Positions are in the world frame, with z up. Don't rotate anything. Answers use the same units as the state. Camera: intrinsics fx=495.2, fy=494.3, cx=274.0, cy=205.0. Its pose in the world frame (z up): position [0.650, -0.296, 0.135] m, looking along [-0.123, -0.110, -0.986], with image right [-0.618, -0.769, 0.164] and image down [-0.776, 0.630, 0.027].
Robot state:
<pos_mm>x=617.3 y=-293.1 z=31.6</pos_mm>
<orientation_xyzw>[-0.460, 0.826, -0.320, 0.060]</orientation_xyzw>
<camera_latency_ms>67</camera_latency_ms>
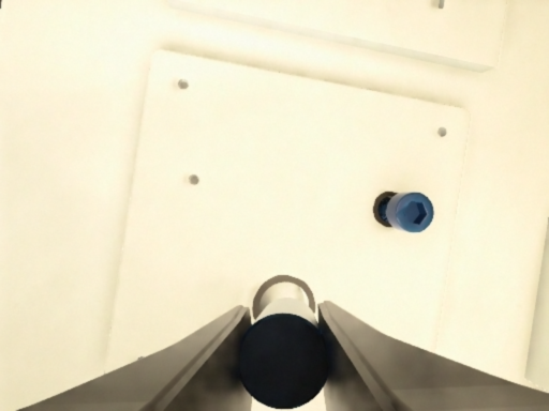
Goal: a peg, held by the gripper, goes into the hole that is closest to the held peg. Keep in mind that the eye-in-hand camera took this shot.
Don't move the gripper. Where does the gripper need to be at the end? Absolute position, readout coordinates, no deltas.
x=617.3 y=-293.1 z=31.6
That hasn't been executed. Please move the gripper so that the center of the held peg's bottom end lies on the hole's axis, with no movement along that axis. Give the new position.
x=612.4 y=-295.7 z=31.6
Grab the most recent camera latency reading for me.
67 ms
